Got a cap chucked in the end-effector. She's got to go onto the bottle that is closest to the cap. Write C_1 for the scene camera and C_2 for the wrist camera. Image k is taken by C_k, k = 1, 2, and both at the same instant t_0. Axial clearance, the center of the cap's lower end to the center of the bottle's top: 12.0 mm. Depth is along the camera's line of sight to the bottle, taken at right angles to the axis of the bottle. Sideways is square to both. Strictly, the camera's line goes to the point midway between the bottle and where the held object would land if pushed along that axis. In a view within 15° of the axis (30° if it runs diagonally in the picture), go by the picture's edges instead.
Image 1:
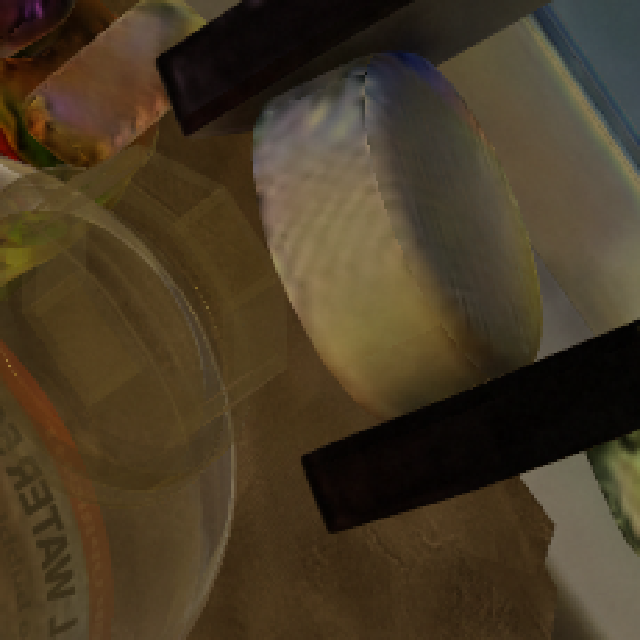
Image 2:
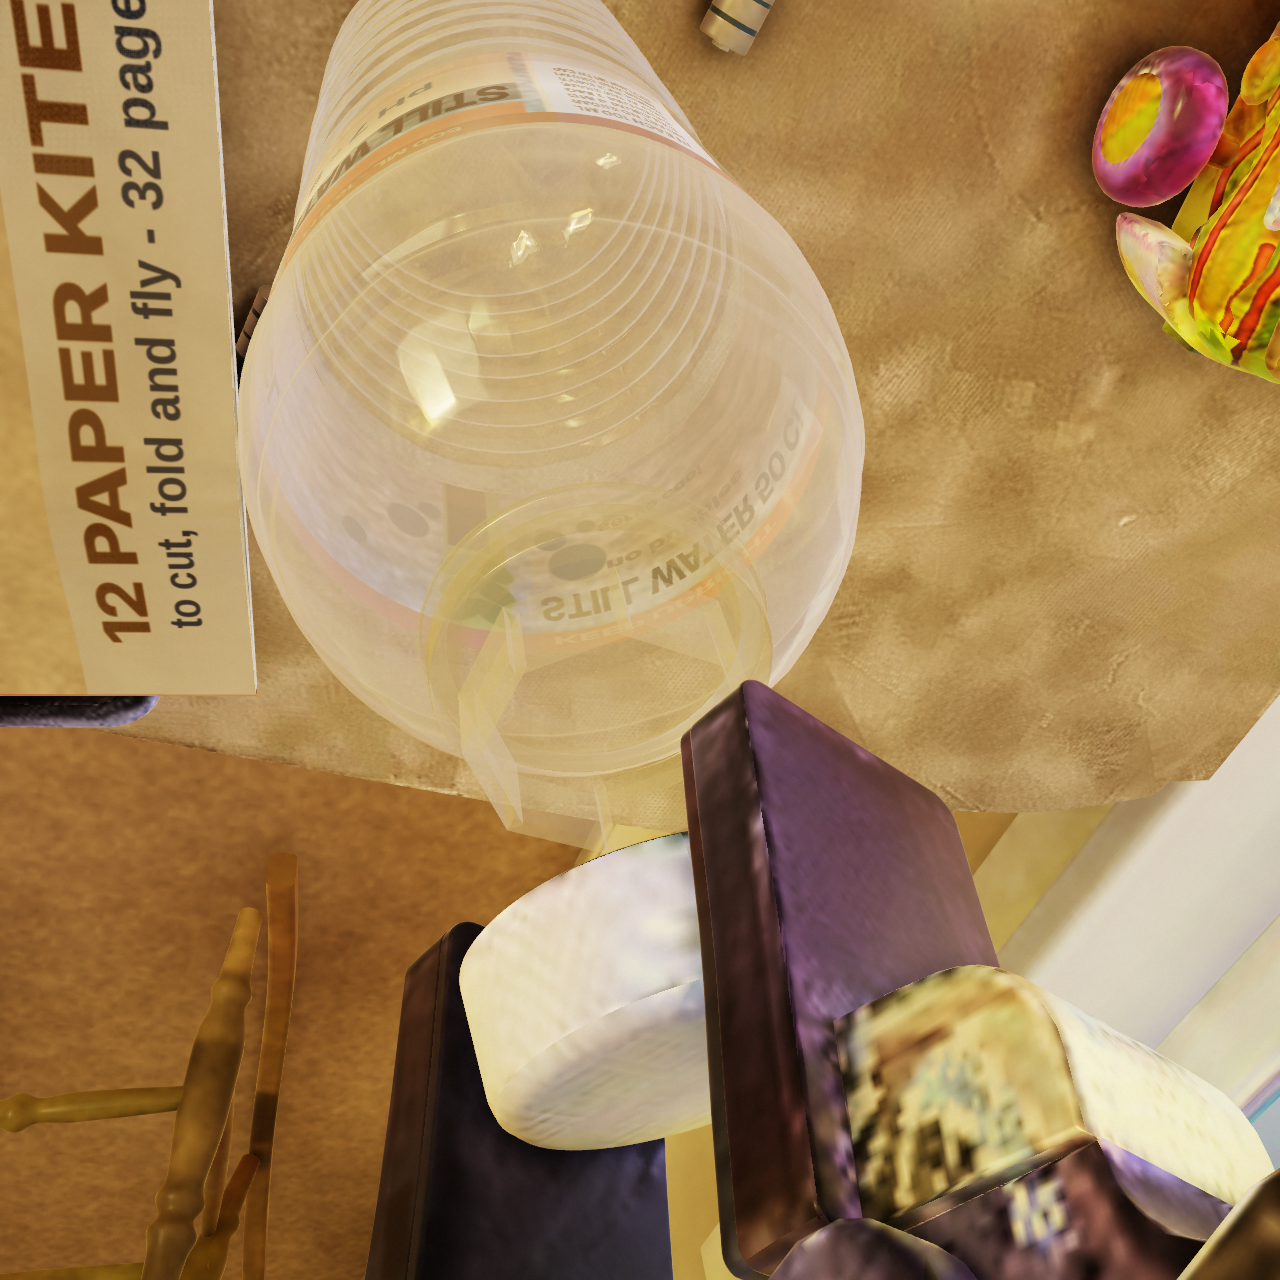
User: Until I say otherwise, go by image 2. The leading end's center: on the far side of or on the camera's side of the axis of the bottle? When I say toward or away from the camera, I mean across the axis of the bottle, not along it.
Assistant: far side
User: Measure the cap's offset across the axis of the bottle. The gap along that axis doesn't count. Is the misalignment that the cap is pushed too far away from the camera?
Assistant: Yes
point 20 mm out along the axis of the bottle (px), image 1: [344, 160]
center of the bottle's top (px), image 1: [184, 275]
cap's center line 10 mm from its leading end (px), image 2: [695, 1061]
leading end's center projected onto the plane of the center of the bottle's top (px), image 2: [629, 817]
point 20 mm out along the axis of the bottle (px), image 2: [660, 949]
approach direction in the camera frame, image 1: [-0.69, 0.30, 0.65]
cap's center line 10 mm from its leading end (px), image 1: [457, 215]
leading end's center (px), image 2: [653, 931]
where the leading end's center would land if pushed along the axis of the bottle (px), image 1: [257, 324]
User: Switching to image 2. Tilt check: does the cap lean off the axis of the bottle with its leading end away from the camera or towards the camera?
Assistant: towards
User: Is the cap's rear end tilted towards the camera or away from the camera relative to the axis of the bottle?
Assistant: away
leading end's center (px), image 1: [351, 261]
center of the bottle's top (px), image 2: [618, 746]
